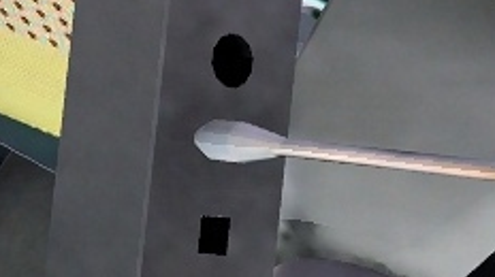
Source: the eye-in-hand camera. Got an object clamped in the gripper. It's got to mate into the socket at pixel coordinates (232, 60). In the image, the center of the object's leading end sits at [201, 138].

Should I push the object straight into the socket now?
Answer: No. Swing the object's tail end 3° toward the top of the picture, pivoting on its leading end. Move the object 8.7 mm toward the top of the picture and 6.0 mm away from the viewer. Then push it straight in.
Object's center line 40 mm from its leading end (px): [470, 168]
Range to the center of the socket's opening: 18.3 cm
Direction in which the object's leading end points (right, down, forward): [-0.71, -0.09, 0.70]
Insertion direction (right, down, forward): [-0.74, -0.04, 0.68]
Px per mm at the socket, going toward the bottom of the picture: 8.7
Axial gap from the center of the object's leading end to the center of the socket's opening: 1.7 mm
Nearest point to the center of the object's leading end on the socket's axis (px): [242, 60]
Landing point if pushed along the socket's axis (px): [192, 137]
